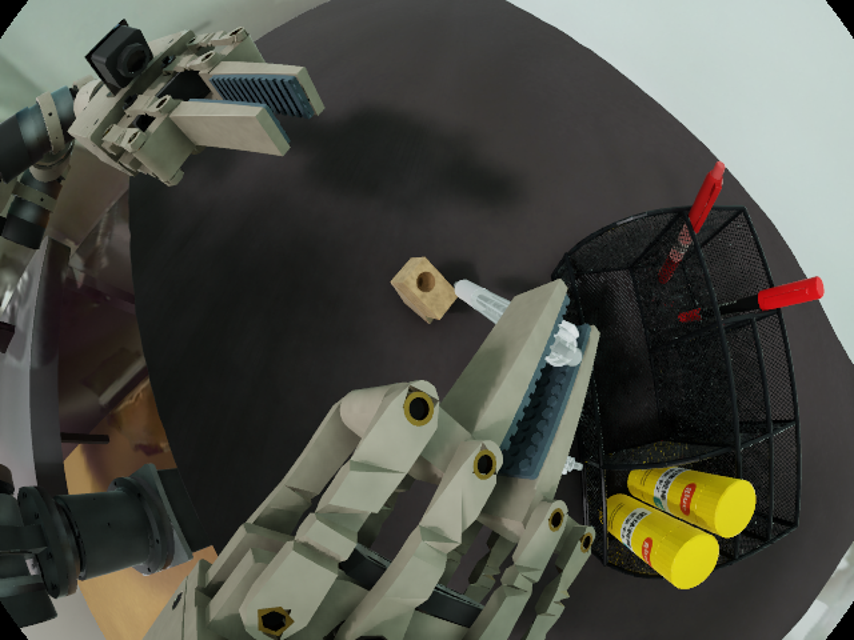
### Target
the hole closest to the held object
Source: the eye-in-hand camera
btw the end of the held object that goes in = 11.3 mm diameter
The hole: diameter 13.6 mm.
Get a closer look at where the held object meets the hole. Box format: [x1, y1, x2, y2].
[400, 210, 540, 350]
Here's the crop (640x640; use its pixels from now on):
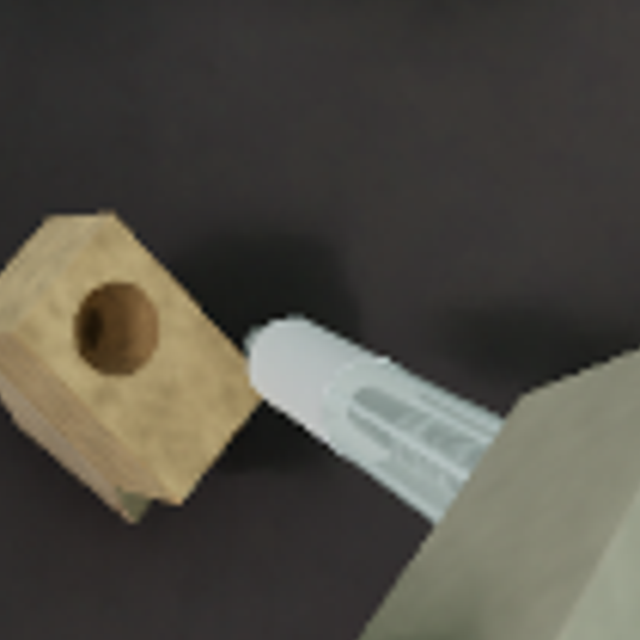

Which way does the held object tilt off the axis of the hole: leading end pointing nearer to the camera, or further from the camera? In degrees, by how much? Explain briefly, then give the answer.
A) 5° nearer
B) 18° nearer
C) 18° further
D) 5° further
If it were straight, the held object would be seen about 33° from end-on
It's seen about 15° from end-on
Its rear end leans 33 - 15 = 18° nearer to the camera, so its leading end points further from the camera
Final answer: C

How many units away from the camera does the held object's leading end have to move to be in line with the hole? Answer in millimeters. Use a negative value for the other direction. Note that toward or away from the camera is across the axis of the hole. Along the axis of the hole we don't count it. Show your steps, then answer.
Leading end at x=259, y=343, hole at x=117, y=329
Gap along the axis ≈ 8.1 mm
Pushed straight in, it lands at x=229, y=341
Its miss has a component of 112.6 px further from the camera
Scale that way ≈ 6.03 px/mm
Offset = 112.6 / 6.03 = 18.7 mm
Final answer: -18.7

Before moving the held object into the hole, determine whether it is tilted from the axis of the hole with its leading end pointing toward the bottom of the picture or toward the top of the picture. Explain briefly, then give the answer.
Leading end at x=259, y=343
50 mm back along its center line: x=358, y=403
If it were straight, that would be at x=488, y=362
The difference has a component of 50.3 px toward the bottom of the picture
At about 8.78 px/mm, that's 50.3 / 8.78 = 5.7 mm
Its rear end leans asin(5.7 / 50) = 7° that way, so its leading end points toward the top of the picture
Final answer: up

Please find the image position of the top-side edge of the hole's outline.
x=121, y=280

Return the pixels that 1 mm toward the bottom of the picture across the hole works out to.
7.1

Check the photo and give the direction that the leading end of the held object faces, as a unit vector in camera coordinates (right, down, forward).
[-0.14, -0.23, 0.96]

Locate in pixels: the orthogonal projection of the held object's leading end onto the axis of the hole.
x=145, y=331

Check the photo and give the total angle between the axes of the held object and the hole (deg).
20
